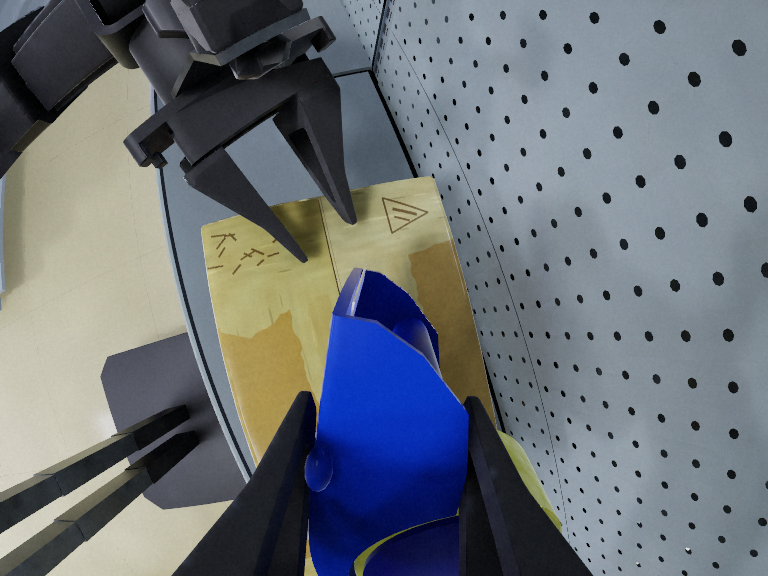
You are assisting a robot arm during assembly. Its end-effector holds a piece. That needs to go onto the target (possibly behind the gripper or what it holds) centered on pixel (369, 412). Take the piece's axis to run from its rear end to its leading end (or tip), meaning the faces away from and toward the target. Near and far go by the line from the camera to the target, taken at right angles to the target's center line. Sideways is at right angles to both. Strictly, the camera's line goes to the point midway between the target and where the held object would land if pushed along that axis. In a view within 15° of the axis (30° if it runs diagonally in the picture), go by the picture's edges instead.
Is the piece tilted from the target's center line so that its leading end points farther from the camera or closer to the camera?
closer
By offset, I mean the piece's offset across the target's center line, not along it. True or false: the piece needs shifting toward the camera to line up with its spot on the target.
True
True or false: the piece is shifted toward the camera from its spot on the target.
False
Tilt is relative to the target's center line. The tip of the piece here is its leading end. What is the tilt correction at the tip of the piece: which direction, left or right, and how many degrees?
Left, 15°
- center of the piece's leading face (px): x=378, y=435
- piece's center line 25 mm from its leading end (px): x=377, y=471
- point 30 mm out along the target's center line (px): x=376, y=427
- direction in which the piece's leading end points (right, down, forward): [0.00, -0.24, 0.97]
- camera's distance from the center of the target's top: 19.9 cm
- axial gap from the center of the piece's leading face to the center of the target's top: 37 mm
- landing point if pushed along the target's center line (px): x=370, y=415
